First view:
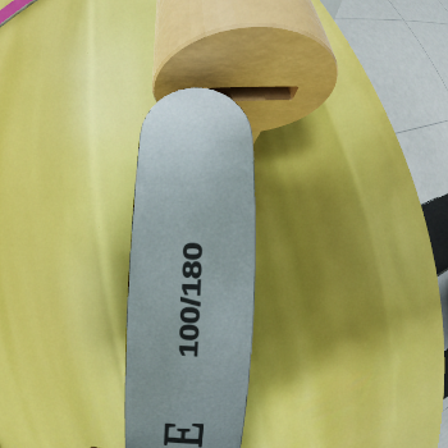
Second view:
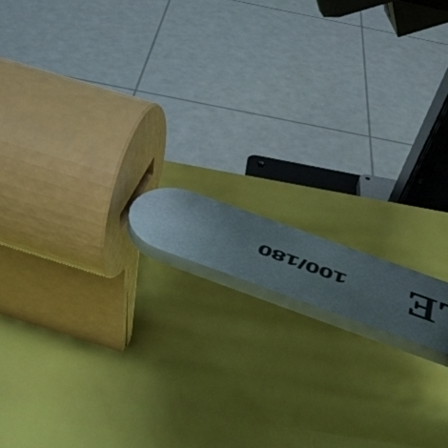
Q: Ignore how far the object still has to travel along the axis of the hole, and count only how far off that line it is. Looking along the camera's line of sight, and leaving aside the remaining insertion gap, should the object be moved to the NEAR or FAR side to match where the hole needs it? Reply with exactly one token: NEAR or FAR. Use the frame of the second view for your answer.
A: FAR

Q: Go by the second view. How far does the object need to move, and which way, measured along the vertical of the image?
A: 3.5 mm toward the top

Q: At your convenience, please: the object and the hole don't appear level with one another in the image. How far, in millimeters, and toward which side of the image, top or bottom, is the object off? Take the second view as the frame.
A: Toward the bottom, 3.5 mm

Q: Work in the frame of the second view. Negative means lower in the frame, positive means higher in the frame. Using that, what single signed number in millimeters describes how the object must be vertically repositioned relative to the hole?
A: +3.5 mm

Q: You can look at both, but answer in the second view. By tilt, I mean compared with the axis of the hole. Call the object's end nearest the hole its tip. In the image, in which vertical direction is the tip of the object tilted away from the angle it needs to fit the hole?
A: Up

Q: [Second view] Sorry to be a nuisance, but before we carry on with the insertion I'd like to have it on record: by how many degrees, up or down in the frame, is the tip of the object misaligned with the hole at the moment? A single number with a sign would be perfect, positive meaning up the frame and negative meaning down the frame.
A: +3°

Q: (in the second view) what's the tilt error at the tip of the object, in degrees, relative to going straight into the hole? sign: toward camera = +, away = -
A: -2°

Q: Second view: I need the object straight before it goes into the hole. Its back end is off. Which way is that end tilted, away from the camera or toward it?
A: Toward the camera.

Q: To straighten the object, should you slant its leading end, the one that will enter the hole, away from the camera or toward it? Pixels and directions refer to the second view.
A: toward
